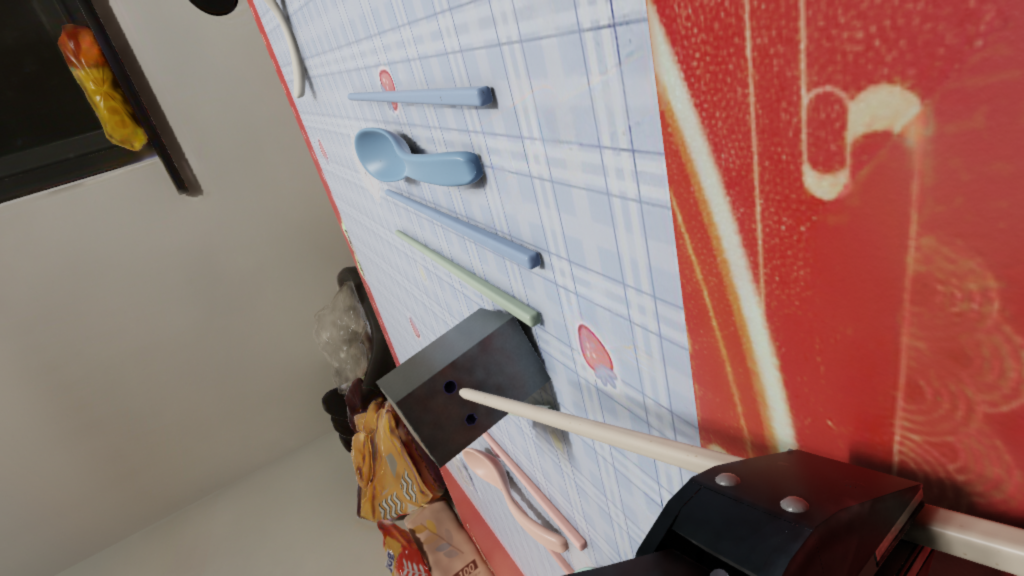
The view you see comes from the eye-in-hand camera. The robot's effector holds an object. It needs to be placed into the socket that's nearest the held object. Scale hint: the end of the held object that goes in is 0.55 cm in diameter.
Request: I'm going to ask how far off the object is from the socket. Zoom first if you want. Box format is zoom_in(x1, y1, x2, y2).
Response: zoom_in(430, 330, 530, 430)
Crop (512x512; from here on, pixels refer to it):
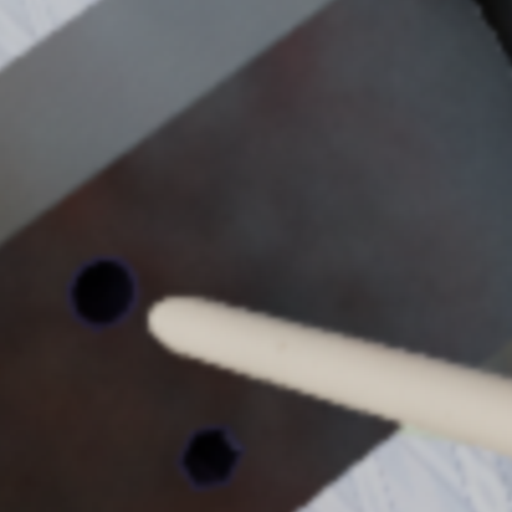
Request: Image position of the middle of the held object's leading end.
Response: (155, 316)
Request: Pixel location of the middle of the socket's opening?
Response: (103, 292)
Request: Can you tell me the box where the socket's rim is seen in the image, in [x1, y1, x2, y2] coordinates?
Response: [73, 261, 133, 323]
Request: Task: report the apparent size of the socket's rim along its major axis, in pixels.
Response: 64 px
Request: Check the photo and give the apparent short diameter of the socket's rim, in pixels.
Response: 58 px
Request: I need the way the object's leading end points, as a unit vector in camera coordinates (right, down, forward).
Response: [-0.59, 0.00, 0.81]
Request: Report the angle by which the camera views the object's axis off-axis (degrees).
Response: 32 degrees
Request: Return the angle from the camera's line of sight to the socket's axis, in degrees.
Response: 22 degrees
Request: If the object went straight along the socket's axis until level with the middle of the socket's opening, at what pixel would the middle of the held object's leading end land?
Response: (80, 264)
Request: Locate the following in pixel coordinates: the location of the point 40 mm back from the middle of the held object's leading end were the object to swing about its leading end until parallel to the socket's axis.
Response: (316, 426)
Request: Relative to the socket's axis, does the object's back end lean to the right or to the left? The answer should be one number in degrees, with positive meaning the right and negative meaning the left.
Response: 12
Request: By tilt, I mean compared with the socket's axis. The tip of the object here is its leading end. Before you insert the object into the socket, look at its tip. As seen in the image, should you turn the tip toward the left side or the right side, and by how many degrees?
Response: The right side, 12 degrees
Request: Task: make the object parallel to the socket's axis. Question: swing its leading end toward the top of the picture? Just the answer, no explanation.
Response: Yes
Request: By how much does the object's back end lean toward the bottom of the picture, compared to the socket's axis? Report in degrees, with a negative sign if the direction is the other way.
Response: -3
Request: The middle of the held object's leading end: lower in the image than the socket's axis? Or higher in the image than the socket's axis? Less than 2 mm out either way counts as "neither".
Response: Higher
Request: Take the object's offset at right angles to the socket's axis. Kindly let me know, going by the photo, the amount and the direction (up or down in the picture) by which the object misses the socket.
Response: Up, 3.1 mm
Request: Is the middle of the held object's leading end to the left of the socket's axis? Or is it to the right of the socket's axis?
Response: Left
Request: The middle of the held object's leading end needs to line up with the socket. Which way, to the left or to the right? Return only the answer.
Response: Right
